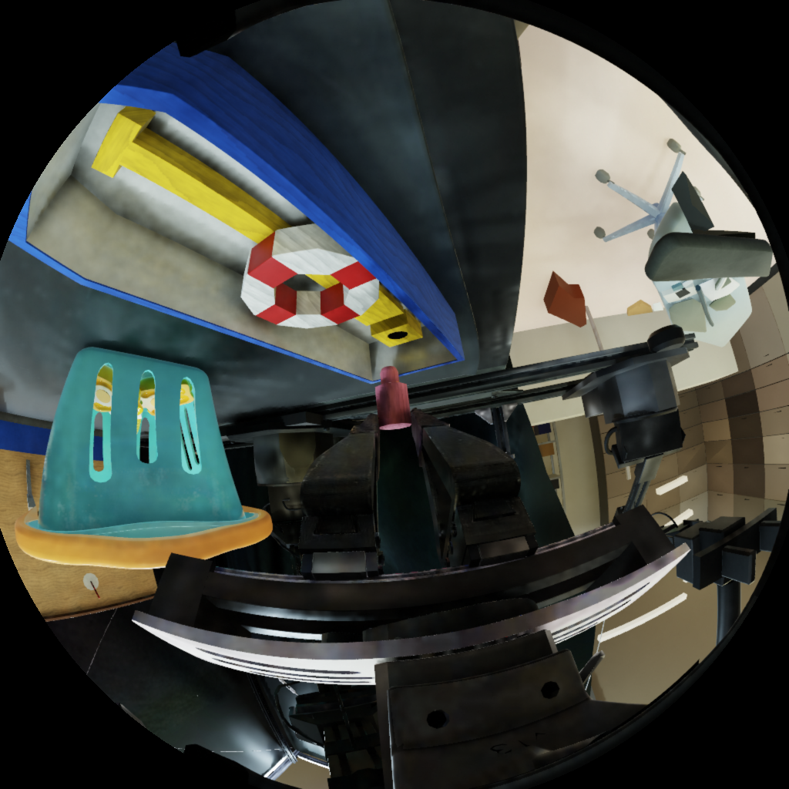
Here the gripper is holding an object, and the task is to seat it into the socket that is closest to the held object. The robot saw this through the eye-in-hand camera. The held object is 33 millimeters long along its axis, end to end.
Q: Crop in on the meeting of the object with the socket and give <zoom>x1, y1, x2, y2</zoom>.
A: <zoom>310, 300, 450, 440</zoom>
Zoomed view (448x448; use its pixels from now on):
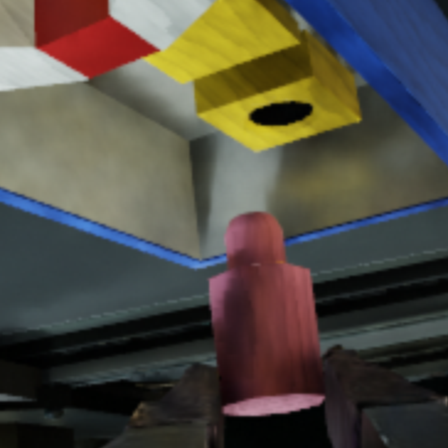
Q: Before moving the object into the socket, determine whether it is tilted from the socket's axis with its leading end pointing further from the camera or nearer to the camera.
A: Further
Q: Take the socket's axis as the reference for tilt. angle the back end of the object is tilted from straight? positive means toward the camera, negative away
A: +3°
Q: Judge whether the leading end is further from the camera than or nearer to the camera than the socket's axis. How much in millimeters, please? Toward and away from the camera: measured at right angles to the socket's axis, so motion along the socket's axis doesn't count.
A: 5 mm further
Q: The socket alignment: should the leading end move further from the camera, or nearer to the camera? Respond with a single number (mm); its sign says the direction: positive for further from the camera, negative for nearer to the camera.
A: -5
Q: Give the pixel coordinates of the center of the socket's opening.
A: (281, 117)
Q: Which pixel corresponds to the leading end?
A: (251, 219)
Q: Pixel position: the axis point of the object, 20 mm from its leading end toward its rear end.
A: (264, 329)
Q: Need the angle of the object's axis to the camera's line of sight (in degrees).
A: 69
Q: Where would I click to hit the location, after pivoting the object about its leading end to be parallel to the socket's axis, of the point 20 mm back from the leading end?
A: (265, 331)
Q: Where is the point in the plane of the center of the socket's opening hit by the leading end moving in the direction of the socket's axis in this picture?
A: (241, 135)
